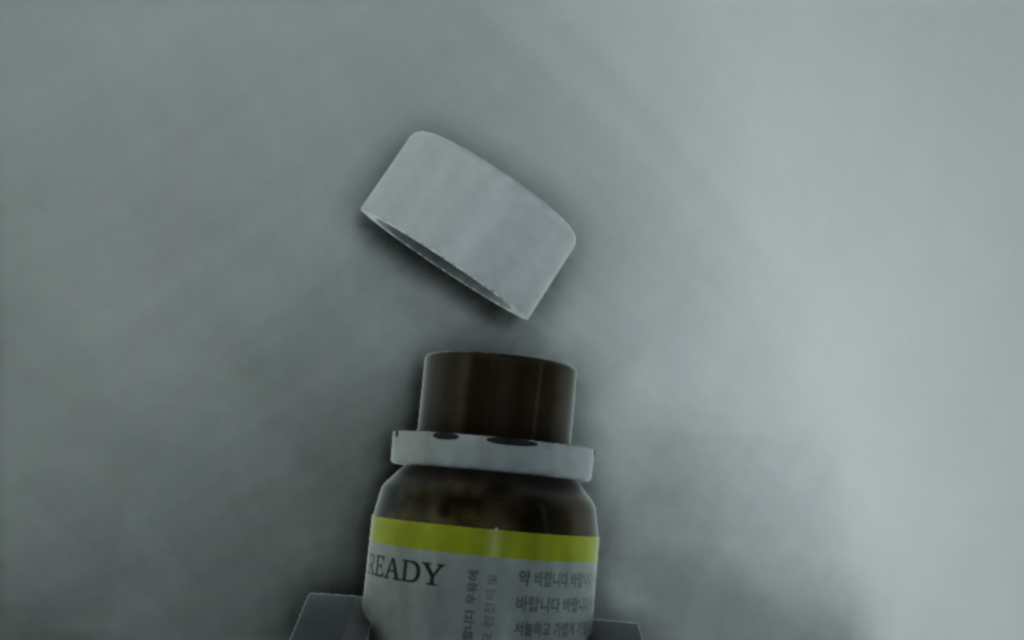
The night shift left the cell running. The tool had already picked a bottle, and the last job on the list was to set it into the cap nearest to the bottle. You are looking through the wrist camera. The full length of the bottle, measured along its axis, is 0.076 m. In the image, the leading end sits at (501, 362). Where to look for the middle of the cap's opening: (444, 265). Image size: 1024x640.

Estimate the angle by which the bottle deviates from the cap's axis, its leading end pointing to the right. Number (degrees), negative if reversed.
-27

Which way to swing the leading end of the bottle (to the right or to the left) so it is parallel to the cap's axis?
right

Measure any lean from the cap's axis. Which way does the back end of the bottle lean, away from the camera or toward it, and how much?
Toward the camera, 8 degrees.

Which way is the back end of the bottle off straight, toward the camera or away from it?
Toward the camera, by 8°.

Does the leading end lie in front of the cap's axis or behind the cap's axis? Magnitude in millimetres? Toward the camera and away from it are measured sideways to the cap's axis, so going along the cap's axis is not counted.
0.8 mm in front
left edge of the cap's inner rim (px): (374, 219)
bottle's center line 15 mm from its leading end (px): (487, 502)
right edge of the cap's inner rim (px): (513, 310)
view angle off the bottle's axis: 84 deg
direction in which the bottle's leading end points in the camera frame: [0.09, -0.98, 0.15]
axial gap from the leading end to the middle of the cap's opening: 5.4 mm
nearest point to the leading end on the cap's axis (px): (416, 306)
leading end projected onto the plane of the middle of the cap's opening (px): (528, 320)
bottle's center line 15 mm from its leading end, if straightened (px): (424, 479)
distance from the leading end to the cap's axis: 10.9 mm
